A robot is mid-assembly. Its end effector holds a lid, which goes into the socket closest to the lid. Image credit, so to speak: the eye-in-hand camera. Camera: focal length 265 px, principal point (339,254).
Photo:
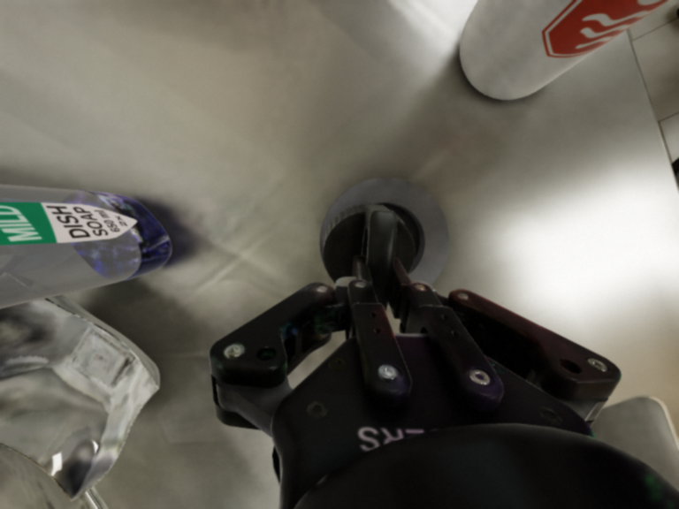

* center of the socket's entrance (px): (383,243)
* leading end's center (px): (365,245)
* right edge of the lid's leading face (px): (408,244)
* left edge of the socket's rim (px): (342,243)
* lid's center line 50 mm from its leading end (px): (374,274)
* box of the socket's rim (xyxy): [343, 202, 424, 282]
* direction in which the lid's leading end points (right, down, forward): [-0.02, -0.40, 0.91]
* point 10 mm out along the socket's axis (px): (384,245)

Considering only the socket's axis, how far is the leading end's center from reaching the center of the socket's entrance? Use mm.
Hard to tell from nearly end-on: probably 0 to 22 mm. A side view would settle it.
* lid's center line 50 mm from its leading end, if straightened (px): (368,255)
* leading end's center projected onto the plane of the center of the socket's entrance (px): (365,243)
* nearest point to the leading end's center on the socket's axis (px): (385,245)

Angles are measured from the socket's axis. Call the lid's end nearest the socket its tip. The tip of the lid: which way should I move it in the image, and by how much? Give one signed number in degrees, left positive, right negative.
-5°

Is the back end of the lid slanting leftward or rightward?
It slants rightward.

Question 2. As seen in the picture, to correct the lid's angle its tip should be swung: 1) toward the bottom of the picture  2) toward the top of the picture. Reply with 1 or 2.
1

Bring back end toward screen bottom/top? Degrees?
Toward screen top, 15°
